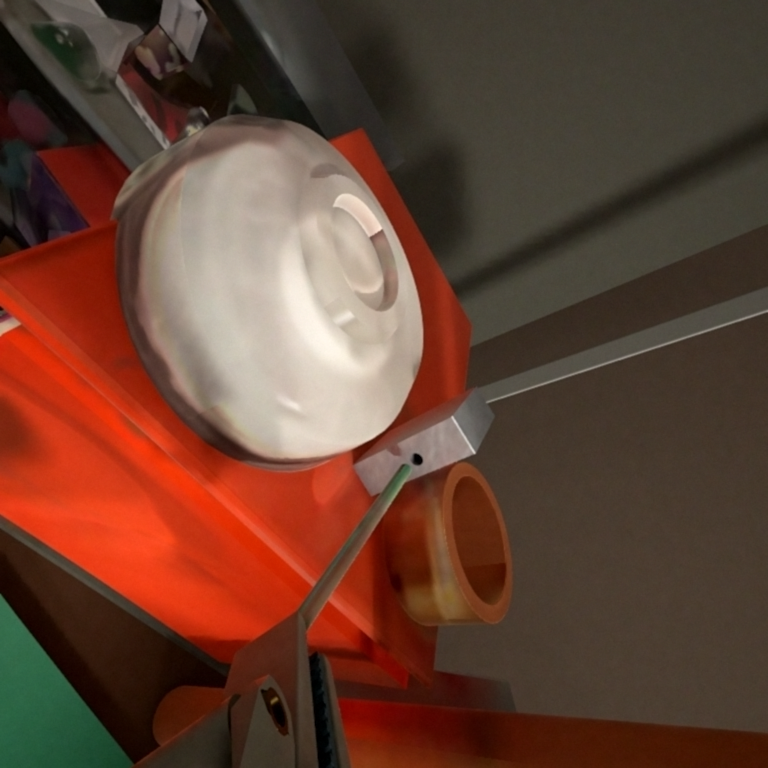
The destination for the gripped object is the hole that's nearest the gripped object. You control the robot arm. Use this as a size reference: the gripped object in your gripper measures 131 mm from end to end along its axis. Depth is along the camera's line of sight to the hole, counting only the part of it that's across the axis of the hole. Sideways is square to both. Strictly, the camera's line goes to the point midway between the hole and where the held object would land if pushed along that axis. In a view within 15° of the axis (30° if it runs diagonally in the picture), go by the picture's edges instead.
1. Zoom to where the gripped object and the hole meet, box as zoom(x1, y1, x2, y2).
zoom(350, 420, 450, 520)
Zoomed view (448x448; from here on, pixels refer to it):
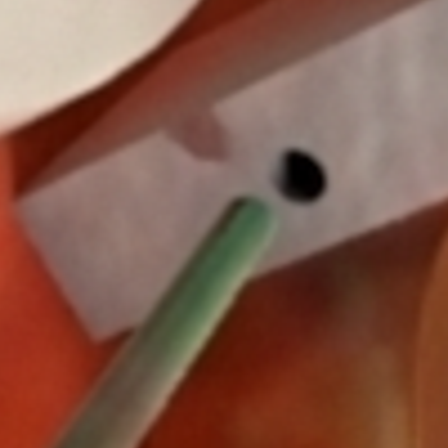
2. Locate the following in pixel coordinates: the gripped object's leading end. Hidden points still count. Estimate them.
(250, 217)
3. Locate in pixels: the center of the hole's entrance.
(298, 176)
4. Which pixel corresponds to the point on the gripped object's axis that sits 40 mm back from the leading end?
(112, 420)
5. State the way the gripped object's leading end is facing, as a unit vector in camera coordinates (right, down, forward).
[0.40, -0.33, 0.85]
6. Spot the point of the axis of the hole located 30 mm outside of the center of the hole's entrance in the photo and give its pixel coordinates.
(199, 299)
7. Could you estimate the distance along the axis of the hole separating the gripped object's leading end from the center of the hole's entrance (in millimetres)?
7.2 mm
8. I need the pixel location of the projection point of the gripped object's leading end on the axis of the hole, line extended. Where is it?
(276, 203)
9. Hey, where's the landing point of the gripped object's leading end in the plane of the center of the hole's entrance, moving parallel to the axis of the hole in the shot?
(272, 190)
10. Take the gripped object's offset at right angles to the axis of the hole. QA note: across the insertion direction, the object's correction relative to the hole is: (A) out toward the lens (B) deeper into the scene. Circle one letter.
A
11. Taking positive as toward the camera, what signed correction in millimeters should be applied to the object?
+4.2 mm
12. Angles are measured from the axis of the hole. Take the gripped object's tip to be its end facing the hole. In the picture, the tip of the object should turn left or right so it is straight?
right
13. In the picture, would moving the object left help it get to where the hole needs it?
No
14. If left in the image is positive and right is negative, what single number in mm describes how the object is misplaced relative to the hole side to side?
+1.3 mm
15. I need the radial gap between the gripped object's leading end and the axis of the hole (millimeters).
4.4 mm
